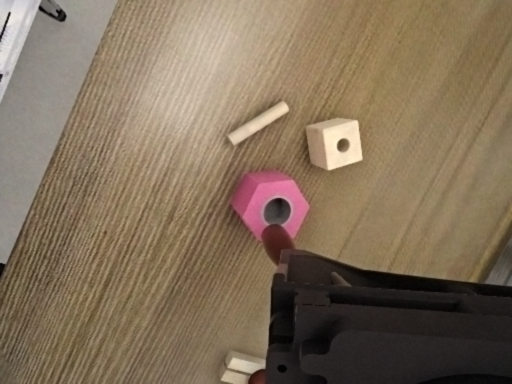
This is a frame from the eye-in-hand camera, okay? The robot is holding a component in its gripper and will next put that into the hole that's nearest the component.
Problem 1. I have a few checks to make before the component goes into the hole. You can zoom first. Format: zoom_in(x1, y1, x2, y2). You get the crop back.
zoom_in(210, 170, 310, 270)
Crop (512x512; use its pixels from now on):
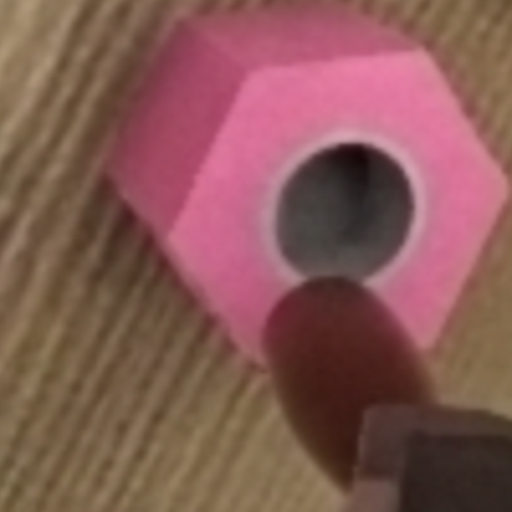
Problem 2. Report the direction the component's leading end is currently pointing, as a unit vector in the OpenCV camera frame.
[-0.14, -0.25, 0.96]
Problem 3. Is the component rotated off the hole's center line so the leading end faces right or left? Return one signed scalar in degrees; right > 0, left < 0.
10
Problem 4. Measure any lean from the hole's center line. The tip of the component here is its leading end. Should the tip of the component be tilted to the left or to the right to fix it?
The tip should be tilted to the left.
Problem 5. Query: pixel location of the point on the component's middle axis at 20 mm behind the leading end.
(358, 400)
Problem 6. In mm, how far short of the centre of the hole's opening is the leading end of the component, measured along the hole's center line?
12.8 mm
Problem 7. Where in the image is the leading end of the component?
(326, 338)
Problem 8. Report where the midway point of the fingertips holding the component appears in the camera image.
(428, 498)
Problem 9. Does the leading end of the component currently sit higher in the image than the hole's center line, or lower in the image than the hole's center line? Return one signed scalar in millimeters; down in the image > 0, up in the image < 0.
11.8
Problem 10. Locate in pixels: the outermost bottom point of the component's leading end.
(325, 401)
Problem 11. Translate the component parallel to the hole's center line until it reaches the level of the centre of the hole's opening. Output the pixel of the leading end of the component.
(293, 303)
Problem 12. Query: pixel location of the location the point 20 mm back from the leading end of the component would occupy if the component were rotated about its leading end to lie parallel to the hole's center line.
(385, 398)
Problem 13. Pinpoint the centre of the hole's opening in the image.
(345, 215)
